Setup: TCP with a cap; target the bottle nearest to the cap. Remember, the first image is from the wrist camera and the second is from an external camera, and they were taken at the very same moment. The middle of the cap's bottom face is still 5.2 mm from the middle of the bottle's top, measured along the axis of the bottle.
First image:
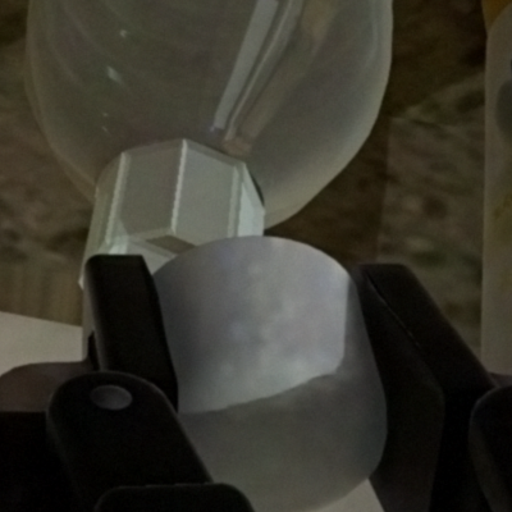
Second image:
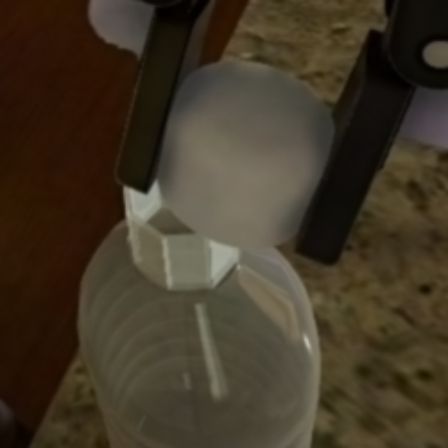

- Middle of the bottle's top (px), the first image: [166, 292]
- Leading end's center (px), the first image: [244, 319]
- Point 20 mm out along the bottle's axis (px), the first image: [150, 409]
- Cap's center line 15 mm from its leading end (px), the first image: [261, 409]
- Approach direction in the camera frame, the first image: [0.23, -0.64, 0.74]
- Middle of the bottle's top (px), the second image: [177, 193]
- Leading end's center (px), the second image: [231, 182]
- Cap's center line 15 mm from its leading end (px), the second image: [246, 133]
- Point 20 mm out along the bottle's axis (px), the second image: [171, 128]
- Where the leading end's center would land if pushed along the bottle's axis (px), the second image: [231, 198]
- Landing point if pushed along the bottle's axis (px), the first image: [246, 290]
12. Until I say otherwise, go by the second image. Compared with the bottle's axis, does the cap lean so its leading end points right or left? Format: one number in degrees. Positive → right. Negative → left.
-11
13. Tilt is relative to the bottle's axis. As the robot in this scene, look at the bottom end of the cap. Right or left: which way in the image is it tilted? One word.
left
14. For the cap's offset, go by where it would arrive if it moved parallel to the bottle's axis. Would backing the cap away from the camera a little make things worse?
No
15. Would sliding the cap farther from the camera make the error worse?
No
